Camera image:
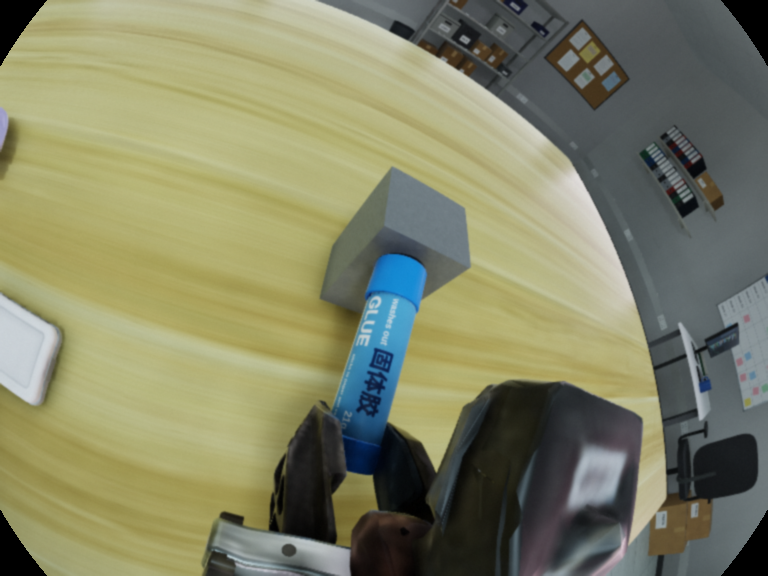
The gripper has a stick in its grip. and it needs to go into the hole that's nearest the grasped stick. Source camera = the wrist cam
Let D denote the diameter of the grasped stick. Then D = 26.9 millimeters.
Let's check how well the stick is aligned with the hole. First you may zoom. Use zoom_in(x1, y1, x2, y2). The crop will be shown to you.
zoom_in(270, 110, 610, 450)
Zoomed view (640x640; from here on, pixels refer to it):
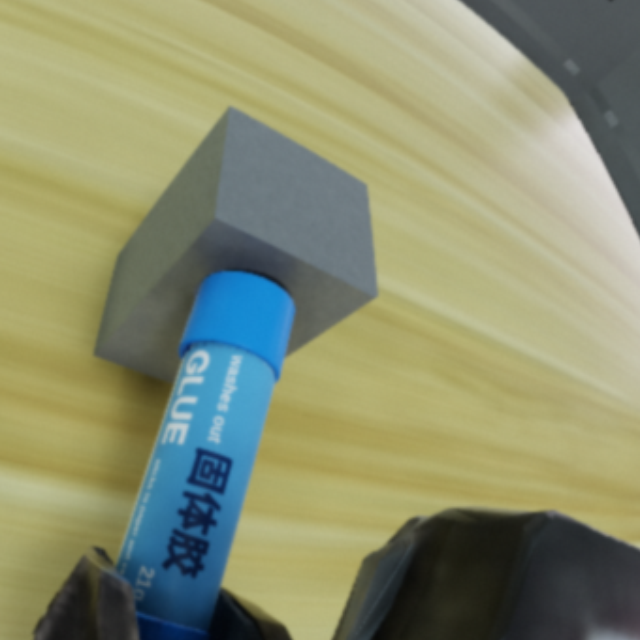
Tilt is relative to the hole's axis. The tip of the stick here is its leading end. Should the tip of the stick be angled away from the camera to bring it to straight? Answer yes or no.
yes
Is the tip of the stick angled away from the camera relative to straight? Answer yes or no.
no
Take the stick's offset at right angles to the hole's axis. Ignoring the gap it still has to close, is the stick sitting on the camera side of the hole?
Yes
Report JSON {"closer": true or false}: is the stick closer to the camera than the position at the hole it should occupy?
{"closer": true}
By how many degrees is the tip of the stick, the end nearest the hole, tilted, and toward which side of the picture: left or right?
9.9° to the right
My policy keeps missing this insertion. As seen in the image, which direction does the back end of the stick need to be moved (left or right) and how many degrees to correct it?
Right, 9.9 degrees
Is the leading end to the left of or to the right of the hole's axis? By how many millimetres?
1.4 mm right
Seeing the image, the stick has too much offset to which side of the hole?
The right
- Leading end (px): [247, 299]
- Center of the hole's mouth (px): [242, 300]
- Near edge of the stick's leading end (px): [249, 271]
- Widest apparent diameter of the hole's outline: 98 px
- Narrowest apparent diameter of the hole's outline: 57 px
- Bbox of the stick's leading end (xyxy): [200, 269, 295, 325]
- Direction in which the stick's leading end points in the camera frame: [0.27, -0.85, 0.45]
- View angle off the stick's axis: 58.8 deg
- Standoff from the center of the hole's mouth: 5.7 mm
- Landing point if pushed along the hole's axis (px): [248, 282]
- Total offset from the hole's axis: 8.6 mm
